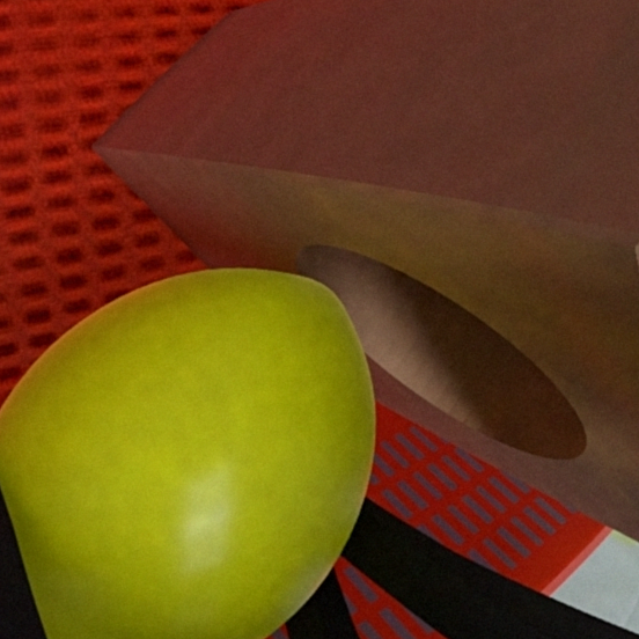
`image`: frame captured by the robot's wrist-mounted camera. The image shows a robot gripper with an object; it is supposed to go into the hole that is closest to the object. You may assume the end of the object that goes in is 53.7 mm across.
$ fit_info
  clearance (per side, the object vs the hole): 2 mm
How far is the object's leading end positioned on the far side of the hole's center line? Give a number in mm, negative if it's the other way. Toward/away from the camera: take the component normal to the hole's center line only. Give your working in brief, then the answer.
Leading end at (327, 289), hole at (433, 362)
Gap along the axis ≈ 2.2 mm
Pushed straight in, it lands at (336, 278)
Its miss has a component of 9.5 px to the near side
Scale that way ≈ 1.64 px/mm
Offset = 9.5 / 1.64 = 5.8 mm
So: -5.8
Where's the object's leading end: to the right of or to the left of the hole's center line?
left
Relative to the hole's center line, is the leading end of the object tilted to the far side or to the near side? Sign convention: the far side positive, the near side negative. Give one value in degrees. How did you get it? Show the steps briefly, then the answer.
If it were straight, the object would be seen about 76° from end-on
It's seen about 77° from end-on
Its tail end leans 77 - 76 = 1° to the far side, so its leading end points to the near side
So: -1
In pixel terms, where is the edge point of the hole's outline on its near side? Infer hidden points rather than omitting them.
(490, 326)
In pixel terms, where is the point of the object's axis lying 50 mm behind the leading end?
(124, 534)
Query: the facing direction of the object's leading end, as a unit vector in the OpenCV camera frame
[0.63, -0.75, 0.20]
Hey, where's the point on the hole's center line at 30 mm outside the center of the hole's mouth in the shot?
(320, 510)
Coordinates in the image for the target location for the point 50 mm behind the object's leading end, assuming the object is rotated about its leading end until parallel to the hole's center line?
(121, 535)
